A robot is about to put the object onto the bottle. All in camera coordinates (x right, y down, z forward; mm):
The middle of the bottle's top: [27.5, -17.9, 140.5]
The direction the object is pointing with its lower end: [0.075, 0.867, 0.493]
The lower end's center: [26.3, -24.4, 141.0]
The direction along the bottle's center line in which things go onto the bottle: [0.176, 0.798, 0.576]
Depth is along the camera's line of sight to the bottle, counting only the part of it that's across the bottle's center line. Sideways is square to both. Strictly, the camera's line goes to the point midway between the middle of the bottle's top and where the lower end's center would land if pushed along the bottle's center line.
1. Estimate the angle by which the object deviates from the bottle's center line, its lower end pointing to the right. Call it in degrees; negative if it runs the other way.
-5.0

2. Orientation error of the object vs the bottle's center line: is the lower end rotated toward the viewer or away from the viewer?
Toward

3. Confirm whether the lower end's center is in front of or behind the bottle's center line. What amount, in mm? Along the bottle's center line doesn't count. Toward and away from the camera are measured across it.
Behind, 4 mm

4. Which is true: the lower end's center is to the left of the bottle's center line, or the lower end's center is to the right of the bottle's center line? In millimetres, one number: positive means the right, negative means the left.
-1
